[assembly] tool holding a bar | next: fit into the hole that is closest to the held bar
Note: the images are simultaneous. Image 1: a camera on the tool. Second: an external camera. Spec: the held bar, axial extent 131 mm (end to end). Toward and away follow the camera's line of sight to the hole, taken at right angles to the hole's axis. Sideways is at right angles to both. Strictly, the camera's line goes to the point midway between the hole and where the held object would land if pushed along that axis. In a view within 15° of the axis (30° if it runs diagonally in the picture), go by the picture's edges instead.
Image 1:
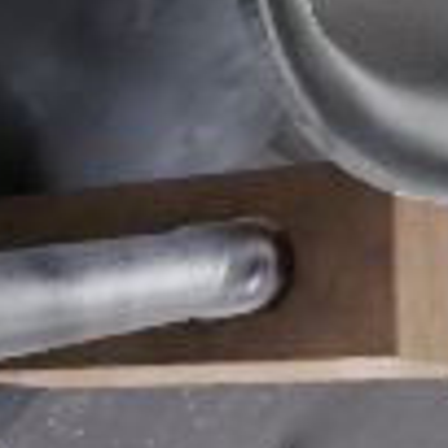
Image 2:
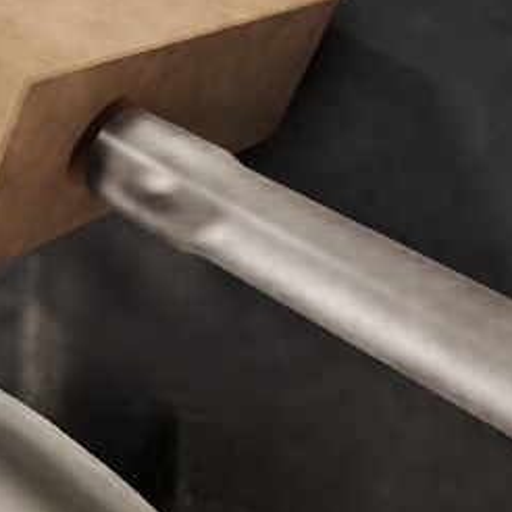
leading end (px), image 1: [241, 263]
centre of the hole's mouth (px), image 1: [250, 263]
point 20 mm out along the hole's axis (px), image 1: [173, 245]
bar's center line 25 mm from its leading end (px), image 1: [160, 274]
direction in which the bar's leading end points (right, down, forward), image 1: [0.45, 0.14, 0.88]
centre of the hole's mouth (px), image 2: [103, 145]
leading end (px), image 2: [121, 156]
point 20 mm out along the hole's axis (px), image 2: [233, 238]
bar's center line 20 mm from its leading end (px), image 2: [254, 229]
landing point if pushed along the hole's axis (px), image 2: [103, 143]
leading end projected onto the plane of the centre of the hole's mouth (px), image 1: [252, 265]

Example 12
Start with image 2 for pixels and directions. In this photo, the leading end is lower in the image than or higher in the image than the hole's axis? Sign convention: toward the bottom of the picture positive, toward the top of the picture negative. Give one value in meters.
0.000

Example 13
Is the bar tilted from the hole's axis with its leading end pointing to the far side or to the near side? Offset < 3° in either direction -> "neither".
far side

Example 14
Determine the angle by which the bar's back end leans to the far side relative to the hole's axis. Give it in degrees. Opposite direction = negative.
-11.5

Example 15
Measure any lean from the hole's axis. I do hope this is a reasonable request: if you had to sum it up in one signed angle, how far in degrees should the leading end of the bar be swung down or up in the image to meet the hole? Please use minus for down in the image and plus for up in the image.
+6.3°

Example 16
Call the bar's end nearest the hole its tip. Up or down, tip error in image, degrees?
Down 6.3°
